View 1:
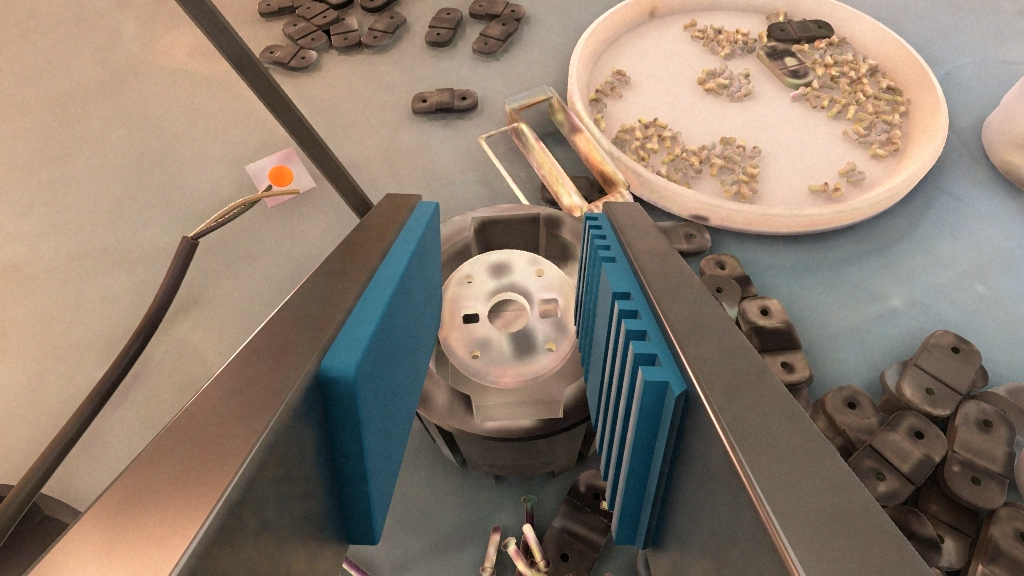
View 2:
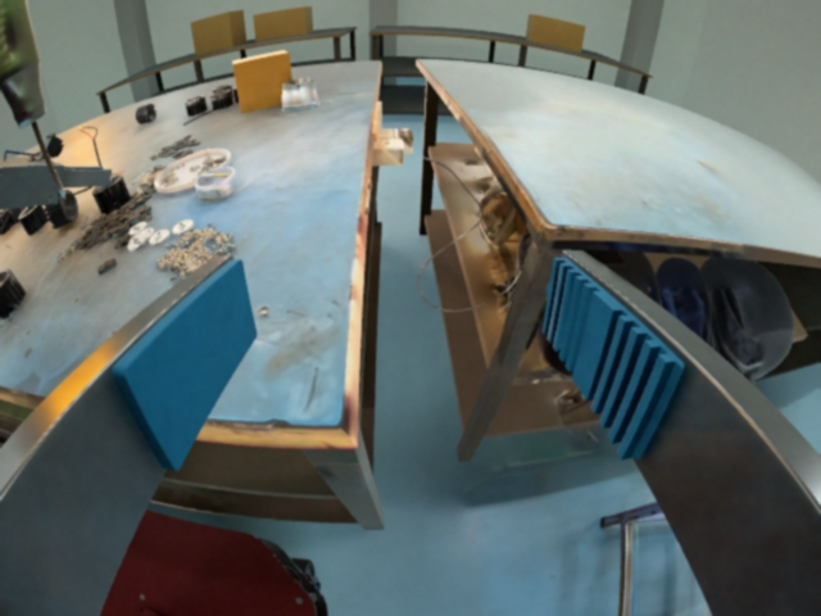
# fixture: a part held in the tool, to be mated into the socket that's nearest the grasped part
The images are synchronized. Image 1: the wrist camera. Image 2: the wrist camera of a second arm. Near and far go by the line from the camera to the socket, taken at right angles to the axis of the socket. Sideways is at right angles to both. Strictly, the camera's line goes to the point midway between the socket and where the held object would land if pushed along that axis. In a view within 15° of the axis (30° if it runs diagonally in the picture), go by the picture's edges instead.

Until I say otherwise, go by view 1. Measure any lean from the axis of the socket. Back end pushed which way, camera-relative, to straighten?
Away from the camera.

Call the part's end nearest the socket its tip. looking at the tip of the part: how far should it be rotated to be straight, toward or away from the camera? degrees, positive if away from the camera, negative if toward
-5.8°

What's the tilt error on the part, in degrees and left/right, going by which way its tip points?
2.6° left

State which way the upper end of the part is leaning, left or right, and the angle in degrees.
Right, 2.6 degrees

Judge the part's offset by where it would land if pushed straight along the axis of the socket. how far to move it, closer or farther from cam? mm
farther, 4.0 mm

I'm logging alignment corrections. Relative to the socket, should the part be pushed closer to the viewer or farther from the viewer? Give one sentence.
It should be pushed farther from the viewer.
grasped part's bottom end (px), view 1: (508, 318)
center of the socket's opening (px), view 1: (511, 305)
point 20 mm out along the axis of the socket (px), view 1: (506, 241)
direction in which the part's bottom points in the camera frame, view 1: [-0.01, 0.44, 0.90]
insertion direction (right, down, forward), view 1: [0.04, 0.52, 0.85]
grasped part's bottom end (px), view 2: (103, 183)
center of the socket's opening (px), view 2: (106, 183)
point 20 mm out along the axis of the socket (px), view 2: (101, 171)
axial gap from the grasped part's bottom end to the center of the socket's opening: 0.25 cm
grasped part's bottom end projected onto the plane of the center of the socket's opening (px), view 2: (104, 185)
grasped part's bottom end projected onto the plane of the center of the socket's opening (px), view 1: (508, 324)

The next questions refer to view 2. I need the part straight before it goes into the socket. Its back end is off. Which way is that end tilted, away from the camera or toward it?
Toward the camera.

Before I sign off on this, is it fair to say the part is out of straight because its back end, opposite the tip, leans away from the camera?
No
